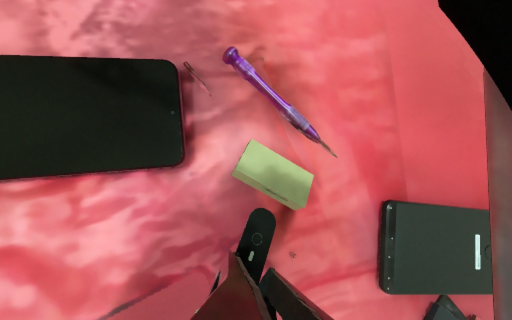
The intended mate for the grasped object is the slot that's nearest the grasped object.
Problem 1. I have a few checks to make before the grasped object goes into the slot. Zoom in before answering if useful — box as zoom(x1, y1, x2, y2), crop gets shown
zoom(220, 160, 340, 280)
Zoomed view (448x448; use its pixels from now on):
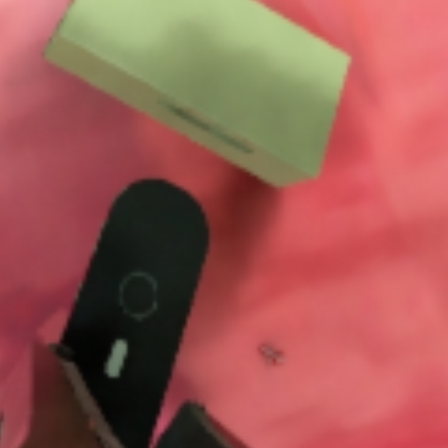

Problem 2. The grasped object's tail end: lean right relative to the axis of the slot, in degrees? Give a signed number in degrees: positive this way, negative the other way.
2

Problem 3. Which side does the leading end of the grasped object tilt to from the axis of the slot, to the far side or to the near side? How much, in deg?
Near side, 2°

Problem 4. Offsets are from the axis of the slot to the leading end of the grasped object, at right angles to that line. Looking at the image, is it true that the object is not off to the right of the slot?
Yes

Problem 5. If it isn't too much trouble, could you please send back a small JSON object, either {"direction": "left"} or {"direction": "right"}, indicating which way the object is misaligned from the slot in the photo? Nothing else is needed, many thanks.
{"direction": "left"}
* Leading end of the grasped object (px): (174, 184)
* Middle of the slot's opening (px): (205, 127)
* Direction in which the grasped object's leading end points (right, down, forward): [0.34, -0.81, 0.48]
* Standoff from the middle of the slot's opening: 10.9 mm
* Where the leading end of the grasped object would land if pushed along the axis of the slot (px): (196, 126)
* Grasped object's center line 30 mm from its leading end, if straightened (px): (99, 379)
